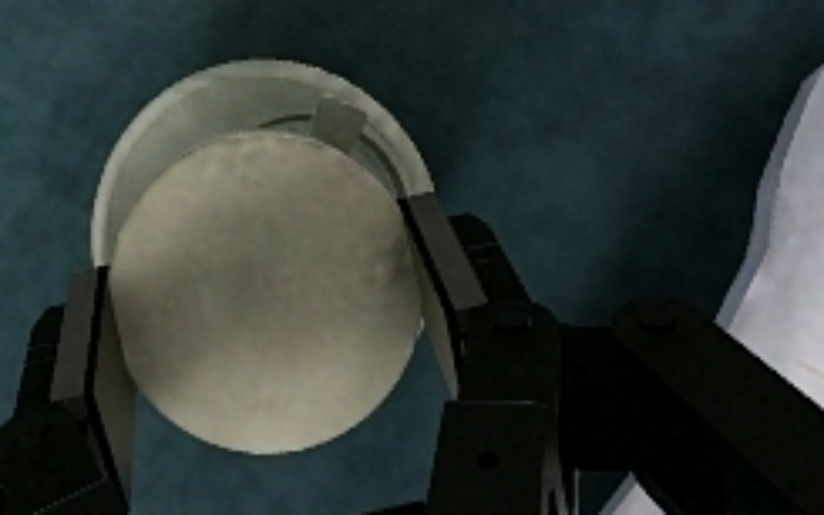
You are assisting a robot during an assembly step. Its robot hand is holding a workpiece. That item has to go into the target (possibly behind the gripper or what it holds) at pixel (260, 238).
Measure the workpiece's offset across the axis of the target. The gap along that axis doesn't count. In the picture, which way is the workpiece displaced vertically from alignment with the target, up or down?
Down
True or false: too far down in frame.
True
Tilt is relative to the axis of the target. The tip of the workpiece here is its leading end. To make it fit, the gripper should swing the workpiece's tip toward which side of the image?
Right
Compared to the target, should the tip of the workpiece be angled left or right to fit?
Right.
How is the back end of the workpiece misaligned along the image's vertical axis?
Tilted down
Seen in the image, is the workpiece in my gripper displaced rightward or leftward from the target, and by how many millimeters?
Rightward, 3 mm
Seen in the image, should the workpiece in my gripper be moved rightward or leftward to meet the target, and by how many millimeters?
Leftward, 3 mm
